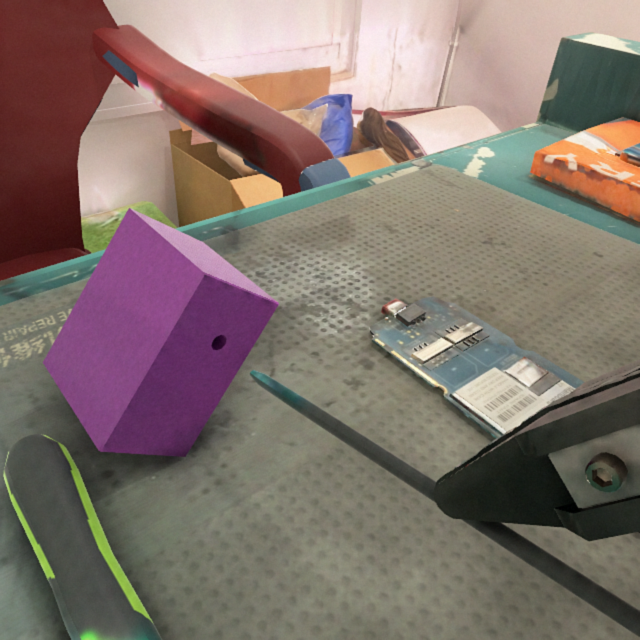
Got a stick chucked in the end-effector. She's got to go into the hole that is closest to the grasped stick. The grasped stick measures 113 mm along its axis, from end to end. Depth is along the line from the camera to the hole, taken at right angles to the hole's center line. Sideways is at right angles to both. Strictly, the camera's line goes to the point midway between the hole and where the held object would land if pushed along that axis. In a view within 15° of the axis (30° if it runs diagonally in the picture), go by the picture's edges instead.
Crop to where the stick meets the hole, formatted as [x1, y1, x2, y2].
[190, 330, 330, 470]
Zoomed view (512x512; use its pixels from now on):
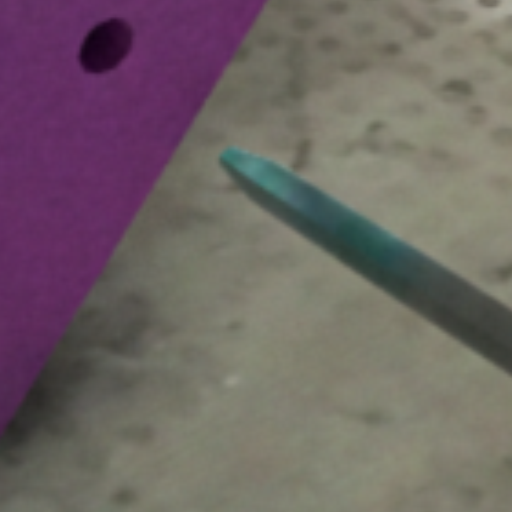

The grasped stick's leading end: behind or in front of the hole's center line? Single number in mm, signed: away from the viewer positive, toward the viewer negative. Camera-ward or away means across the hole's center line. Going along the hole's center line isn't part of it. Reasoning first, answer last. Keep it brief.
Leading end at (227, 158), hole at (106, 46)
Gap along the axis ≈ 10.6 mm
Pushed straight in, it lands at (154, 85)
Its miss has a component of 61.7 px away from the viewer
Scale that way ≈ 8.58 px/mm
Offset = 61.7 / 8.58 = 7.2 mm
So: +7.2

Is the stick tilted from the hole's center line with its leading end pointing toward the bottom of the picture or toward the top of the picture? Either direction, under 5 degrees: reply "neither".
Down
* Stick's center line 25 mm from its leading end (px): (463, 310)
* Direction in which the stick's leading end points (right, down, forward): [-0.73, -0.37, 0.57]
